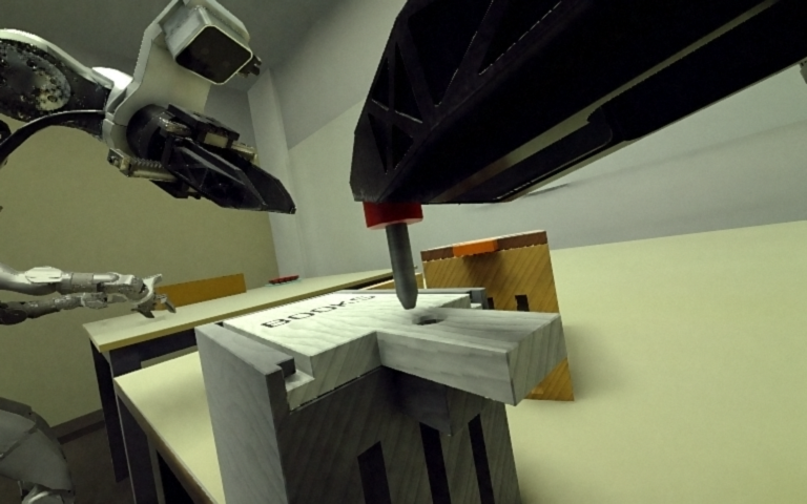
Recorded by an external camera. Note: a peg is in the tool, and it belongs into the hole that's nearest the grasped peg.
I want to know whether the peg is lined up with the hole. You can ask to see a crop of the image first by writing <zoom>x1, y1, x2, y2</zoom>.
<zoom>350, 170, 510, 330</zoom>
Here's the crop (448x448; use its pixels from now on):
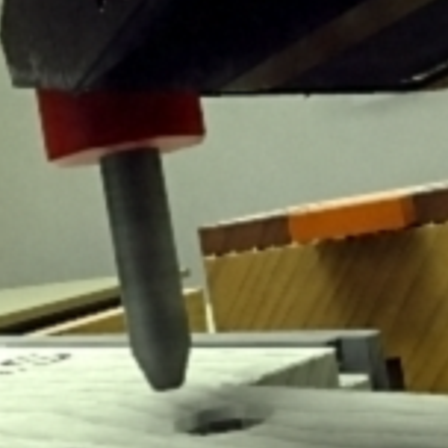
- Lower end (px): (168, 388)
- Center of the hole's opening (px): (223, 419)
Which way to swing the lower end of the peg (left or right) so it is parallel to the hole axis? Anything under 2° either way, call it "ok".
ok
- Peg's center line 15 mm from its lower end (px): (142, 234)
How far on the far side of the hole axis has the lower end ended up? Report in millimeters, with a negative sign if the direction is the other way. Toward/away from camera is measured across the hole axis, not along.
+5.7
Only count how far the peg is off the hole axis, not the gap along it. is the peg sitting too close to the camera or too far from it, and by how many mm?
too far from the camera, 5.7 mm
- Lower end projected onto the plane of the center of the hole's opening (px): (172, 412)
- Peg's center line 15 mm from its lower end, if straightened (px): (142, 234)
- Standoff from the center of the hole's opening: 2.3 mm
